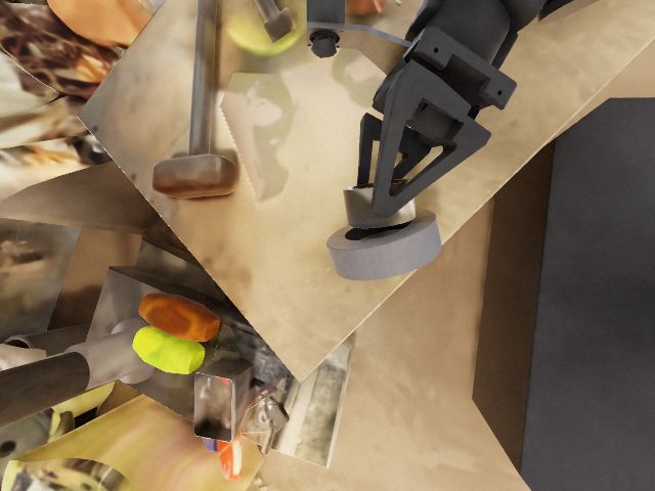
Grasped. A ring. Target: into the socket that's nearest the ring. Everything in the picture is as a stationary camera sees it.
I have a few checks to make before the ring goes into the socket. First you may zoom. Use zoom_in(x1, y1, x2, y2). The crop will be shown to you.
zoom_in(290, 140, 450, 300)
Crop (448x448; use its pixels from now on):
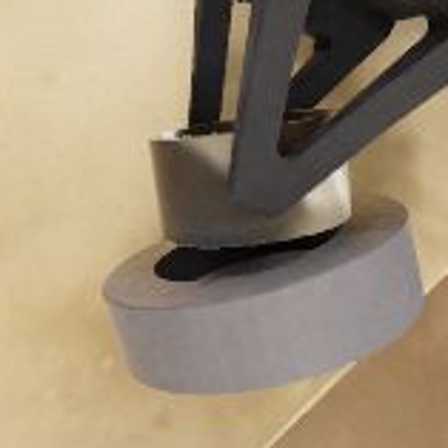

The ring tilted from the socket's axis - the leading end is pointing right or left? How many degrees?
Left, 8 deg

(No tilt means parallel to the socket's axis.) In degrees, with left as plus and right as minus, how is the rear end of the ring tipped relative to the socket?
-8°

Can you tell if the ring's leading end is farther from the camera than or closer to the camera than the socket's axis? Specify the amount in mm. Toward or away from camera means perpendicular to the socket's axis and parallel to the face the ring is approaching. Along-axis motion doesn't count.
Hard to tell from this view: somewhere between 9 mm closer and 5 mm farther. I'd look again from closer, or from another side.

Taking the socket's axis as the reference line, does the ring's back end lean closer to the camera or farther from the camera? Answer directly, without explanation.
Farther

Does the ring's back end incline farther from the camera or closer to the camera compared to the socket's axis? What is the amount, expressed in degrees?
Farther, 2 deg

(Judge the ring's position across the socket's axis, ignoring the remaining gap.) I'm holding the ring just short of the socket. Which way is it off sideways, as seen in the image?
Right.
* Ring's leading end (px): [253, 224]
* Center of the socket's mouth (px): [245, 243]
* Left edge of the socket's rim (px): [153, 268]
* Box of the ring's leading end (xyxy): [161, 203, 351, 247]
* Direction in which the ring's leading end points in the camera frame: [0.16, 0.95, 0.27]
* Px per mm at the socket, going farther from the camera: 0.9
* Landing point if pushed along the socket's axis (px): [257, 240]
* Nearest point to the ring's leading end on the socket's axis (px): [240, 227]
